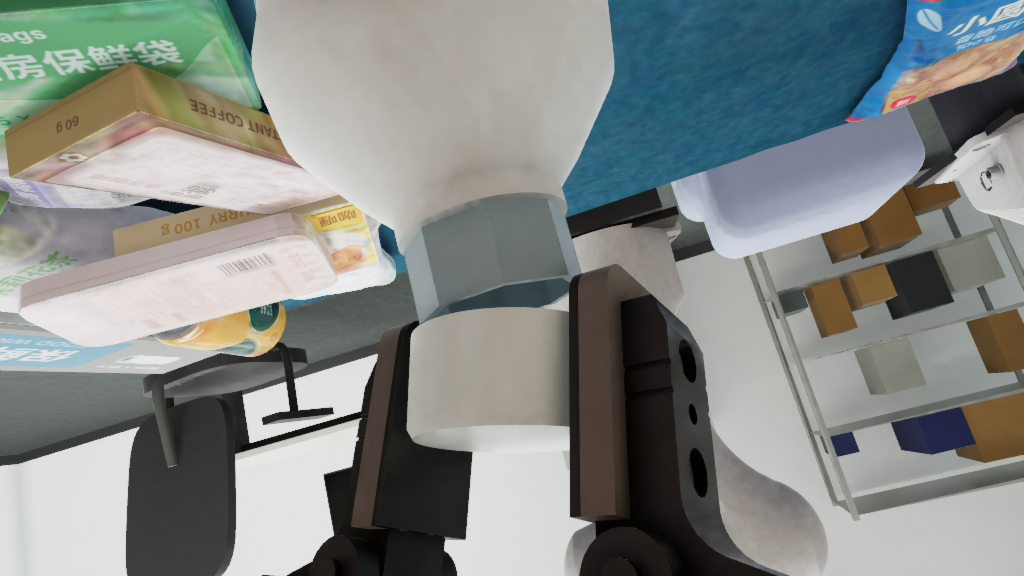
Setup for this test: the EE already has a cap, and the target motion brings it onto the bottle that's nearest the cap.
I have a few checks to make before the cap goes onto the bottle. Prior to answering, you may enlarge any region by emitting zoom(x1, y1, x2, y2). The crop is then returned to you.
zoom(330, 170, 620, 460)
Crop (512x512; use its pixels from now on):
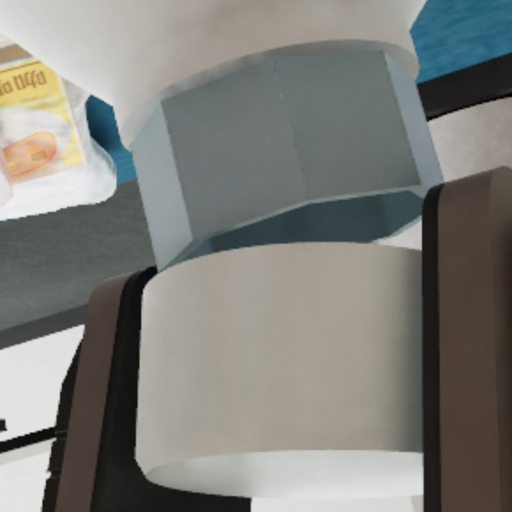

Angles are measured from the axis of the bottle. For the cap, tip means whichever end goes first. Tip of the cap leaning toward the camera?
No

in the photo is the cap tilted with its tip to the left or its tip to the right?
right

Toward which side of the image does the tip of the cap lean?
Right

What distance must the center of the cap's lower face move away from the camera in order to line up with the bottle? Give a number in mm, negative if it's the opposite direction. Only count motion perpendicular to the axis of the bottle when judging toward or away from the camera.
-0.8

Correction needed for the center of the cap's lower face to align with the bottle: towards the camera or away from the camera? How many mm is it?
Towards, 0.8 mm

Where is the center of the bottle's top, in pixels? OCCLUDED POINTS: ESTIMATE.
(305, 237)

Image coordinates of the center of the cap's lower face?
(322, 301)

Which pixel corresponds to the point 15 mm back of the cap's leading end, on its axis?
(323, 451)

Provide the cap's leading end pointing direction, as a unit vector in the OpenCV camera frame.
[-0.01, -0.93, 0.36]

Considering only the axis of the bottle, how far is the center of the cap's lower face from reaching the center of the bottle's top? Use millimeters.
6.7 mm

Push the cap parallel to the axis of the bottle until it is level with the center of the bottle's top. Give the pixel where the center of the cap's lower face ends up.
(306, 238)
